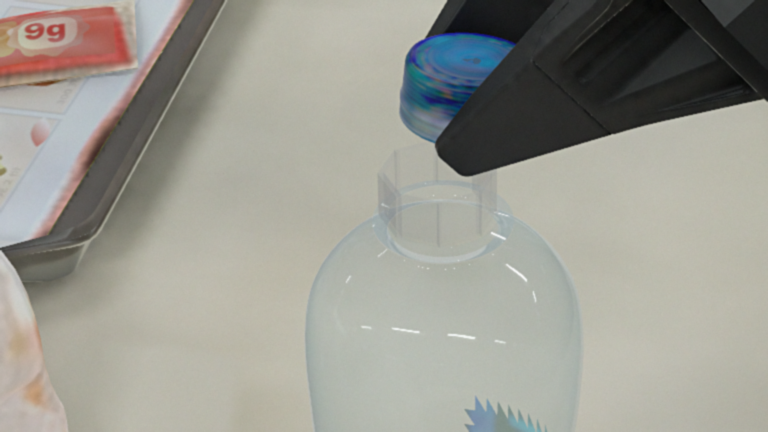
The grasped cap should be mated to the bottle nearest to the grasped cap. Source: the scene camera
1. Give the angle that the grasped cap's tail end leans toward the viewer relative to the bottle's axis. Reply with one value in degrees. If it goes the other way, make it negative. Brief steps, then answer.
If it were straight, the grasped cap would be seen about 58° from end-on
It's seen about 63° from end-on
Its tail end leans 63 - 58 = 5° away from the viewer, so its bottom points toward the viewer
So: -5

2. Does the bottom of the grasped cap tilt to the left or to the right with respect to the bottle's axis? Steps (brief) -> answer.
Bottom at (467, 118)
10 mm back along its center line: (471, 80)
If it were straight, that would be at (467, 82)
The difference has a component of 4.0 px to the right
At about 4.28 px/mm, that's 4.0 / 4.28 = 0.9 mm
Its tail end leans asin(0.9 / 10) = 5° that way, so its bottom points to the left
So: Left

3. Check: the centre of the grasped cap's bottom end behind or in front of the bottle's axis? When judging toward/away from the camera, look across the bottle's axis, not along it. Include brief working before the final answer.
Bottom at (467, 118), bottle at (437, 171)
Gap along the axis ≈ 5.0 mm
Pushed straight on, it lands at (467, 136)
Its miss has a component of 34.6 px away from the viewer
Scale that way ≈ 2.32 px/mm
Offset = 34.6 / 2.32 = 14.9 mm
So: Behind
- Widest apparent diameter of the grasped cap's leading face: 137 px
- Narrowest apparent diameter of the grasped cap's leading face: 62 px
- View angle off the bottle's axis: 57 degrees
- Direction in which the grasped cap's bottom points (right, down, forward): [-0.07, 0.86, 0.50]
